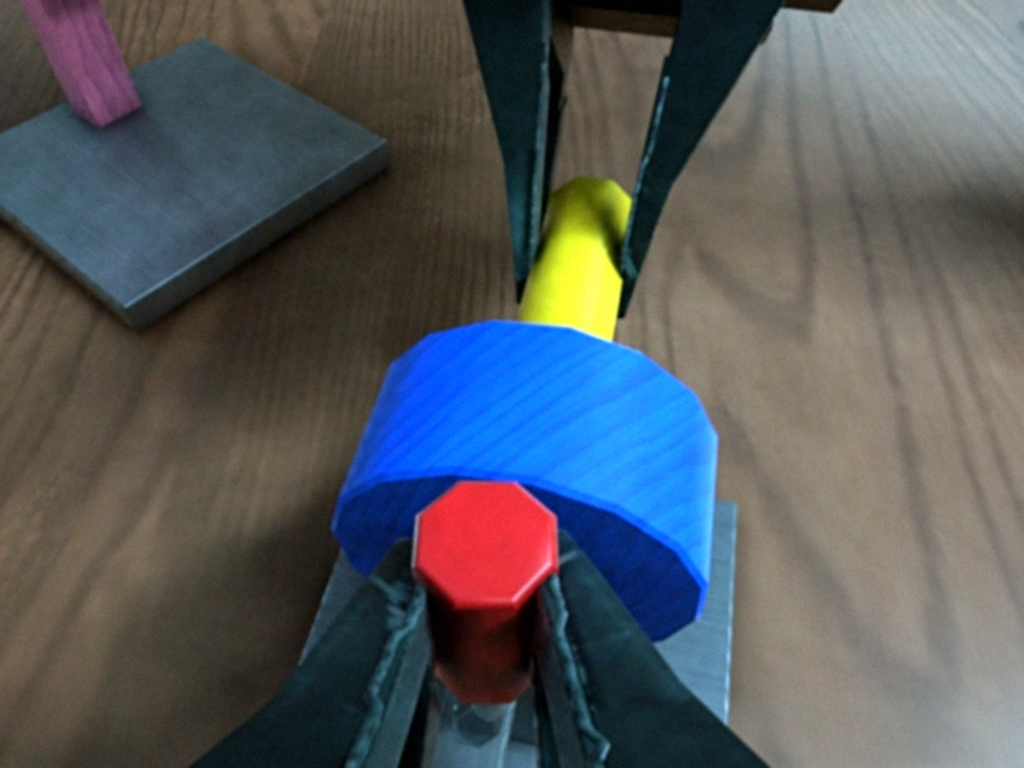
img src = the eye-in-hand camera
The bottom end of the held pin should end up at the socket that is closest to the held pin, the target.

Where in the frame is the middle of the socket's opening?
(474, 715)
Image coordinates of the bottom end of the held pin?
(489, 713)
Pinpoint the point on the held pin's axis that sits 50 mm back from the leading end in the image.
(486, 568)
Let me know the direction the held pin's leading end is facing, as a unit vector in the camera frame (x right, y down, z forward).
[-0.01, 0.64, 0.77]
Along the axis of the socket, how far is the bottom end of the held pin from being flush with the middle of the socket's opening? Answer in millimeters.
2.1 mm
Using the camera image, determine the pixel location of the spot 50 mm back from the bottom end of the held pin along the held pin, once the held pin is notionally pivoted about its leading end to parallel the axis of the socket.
(482, 582)
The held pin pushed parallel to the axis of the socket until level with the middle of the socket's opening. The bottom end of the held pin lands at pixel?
(490, 717)
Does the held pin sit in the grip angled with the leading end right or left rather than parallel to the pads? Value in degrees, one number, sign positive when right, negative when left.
0
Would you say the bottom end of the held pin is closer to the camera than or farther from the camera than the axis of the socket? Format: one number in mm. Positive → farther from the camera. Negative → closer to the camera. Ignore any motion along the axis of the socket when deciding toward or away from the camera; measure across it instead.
-0.5
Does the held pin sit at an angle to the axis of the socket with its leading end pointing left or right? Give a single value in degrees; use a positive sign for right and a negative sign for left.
-1
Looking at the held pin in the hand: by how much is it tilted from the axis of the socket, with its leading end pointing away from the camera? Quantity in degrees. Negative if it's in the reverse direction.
-2
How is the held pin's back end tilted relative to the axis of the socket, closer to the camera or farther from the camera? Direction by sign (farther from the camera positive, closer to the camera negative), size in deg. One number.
2
